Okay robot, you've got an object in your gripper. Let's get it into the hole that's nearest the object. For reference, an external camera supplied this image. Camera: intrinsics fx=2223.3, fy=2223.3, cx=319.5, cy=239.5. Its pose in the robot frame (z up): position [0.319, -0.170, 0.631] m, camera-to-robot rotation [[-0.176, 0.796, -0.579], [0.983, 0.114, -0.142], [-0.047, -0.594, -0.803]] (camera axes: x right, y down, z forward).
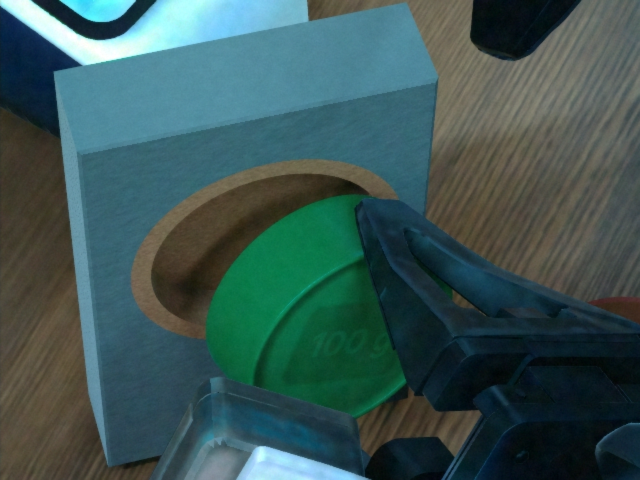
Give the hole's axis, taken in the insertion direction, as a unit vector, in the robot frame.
[-0.90, -0.44, 0.00]

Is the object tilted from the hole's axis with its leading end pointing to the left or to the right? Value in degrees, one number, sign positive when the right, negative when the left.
-16

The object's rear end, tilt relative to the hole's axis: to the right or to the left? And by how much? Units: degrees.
16° right

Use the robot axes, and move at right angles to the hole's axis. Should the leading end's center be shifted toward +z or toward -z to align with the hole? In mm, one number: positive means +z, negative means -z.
5

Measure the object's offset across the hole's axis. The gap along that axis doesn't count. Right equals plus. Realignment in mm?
-7 mm

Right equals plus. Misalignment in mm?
7 mm

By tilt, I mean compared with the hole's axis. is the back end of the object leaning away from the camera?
no

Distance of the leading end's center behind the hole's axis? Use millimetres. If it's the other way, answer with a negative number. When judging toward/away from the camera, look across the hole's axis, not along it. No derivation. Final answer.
6

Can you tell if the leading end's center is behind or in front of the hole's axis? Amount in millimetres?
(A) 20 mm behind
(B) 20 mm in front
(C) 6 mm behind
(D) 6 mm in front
C
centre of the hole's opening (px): (268, 253)
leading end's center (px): (309, 289)
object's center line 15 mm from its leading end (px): (336, 323)
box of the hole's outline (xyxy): [151, 173, 384, 327]
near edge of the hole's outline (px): (243, 184)
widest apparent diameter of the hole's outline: 241 px
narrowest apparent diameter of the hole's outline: 140 px
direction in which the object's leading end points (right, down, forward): [-0.51, -0.60, 0.61]
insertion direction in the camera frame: [-0.28, -0.76, 0.58]
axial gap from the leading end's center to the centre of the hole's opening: 12 mm
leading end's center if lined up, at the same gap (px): (279, 286)
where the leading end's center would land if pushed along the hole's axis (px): (297, 257)
